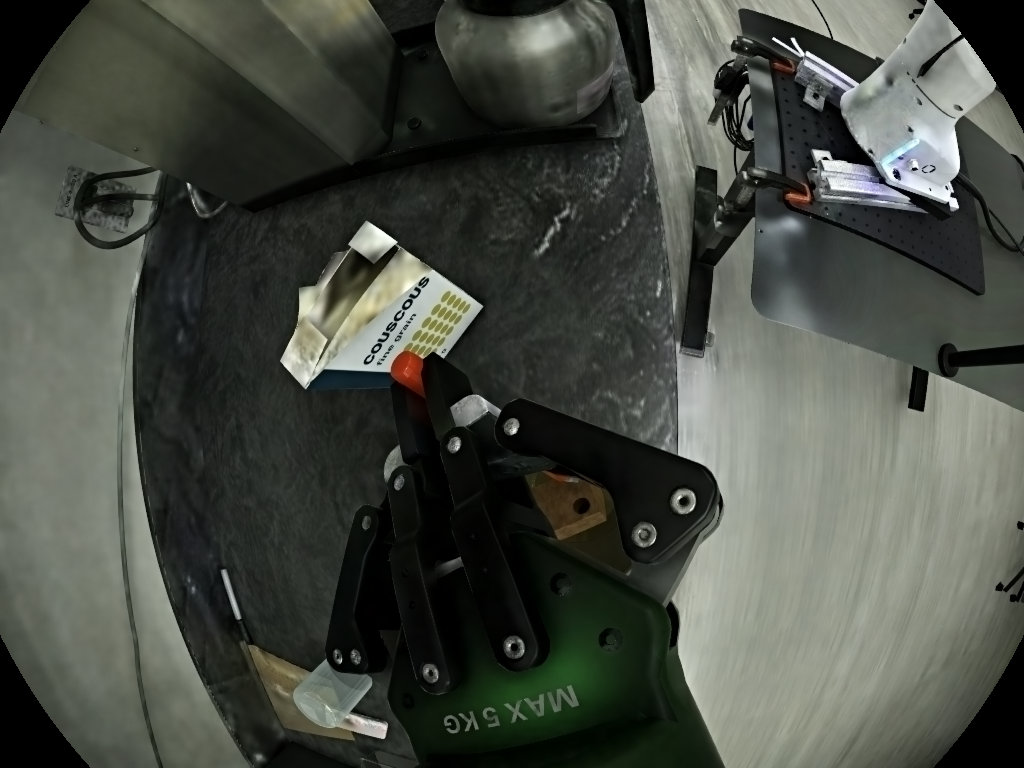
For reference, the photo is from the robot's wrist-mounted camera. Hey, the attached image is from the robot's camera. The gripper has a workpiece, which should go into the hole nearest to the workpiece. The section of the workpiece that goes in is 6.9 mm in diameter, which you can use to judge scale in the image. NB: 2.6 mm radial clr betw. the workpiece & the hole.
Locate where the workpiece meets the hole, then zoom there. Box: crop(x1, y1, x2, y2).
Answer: crop(560, 450, 660, 550)
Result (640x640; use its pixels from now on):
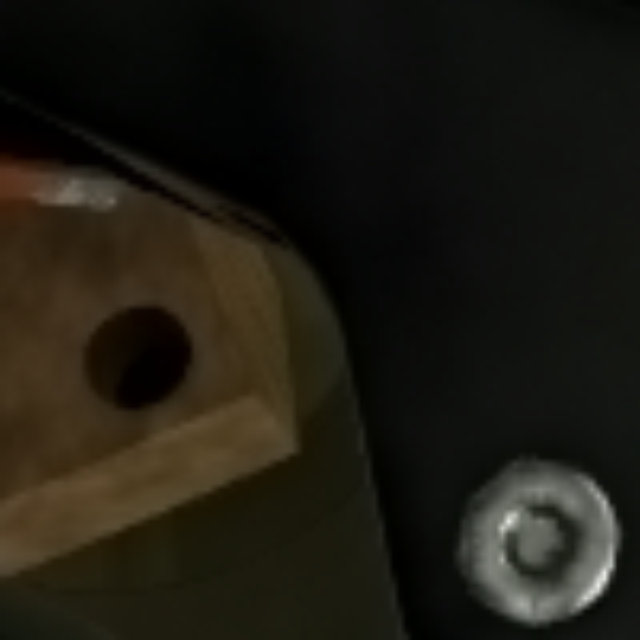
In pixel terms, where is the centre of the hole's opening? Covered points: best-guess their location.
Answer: (137, 356)
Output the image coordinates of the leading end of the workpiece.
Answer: (120, 204)
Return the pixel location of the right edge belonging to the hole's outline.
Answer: (191, 345)
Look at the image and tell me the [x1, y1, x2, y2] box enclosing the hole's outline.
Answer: [83, 305, 191, 408]
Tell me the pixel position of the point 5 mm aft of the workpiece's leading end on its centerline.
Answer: (98, 190)
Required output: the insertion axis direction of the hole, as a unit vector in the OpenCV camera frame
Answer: [0.42, 0.59, 0.69]
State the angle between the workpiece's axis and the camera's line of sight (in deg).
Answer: 30 deg
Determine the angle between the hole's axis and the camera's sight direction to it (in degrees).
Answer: 26 deg
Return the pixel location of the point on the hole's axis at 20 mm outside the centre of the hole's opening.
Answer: (82, 289)
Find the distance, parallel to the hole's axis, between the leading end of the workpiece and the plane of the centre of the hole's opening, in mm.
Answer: 29 mm
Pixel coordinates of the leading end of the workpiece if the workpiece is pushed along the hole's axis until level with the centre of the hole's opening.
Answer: (195, 307)
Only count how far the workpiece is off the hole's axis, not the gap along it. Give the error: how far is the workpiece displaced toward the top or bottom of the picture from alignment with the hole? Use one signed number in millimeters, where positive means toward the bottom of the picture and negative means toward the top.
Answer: -4 mm
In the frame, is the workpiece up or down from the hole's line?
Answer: It's up from the line in the frame.
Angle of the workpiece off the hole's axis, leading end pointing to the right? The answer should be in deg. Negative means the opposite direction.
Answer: +9
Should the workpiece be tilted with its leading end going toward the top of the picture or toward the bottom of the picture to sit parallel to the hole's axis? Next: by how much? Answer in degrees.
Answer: Hard to tell from this view: probably between 8 deg up and 21 deg down. I'd look again from closer, or from another side.
